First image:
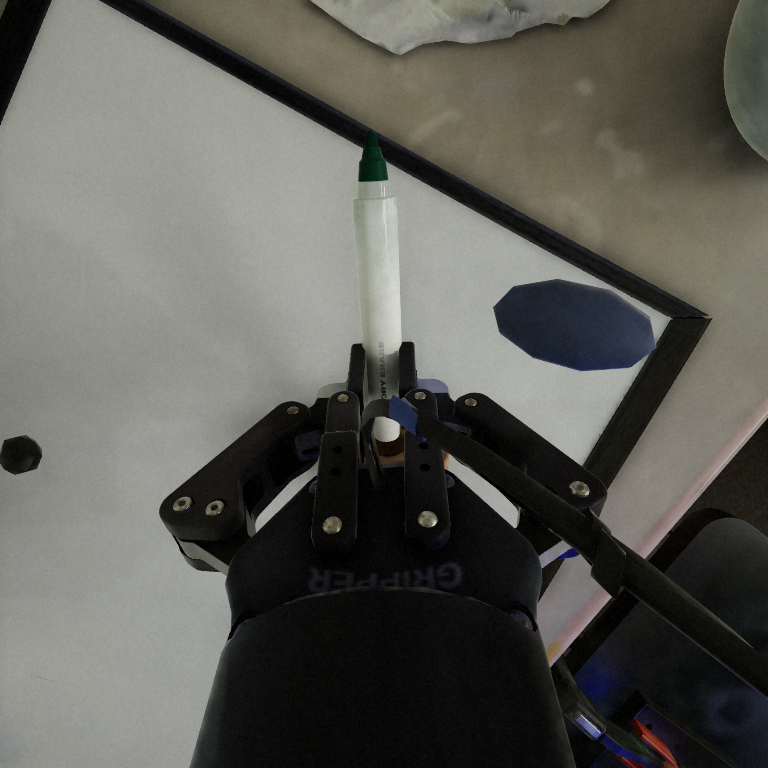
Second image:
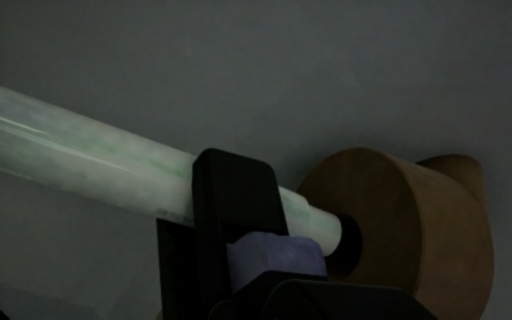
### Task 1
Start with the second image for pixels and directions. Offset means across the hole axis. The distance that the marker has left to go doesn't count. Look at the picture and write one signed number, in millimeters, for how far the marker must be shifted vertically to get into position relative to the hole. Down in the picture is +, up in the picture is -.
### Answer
+2 mm
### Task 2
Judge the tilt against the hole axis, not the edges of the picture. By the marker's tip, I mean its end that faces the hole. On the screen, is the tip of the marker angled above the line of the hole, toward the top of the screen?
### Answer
No
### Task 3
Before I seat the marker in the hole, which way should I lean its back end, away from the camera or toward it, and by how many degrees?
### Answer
Toward the camera, by 4 degrees.
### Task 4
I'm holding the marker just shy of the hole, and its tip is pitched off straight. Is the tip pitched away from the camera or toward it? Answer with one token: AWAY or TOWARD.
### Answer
TOWARD
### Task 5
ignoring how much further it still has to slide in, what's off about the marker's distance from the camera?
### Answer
it's too far
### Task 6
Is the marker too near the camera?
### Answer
No
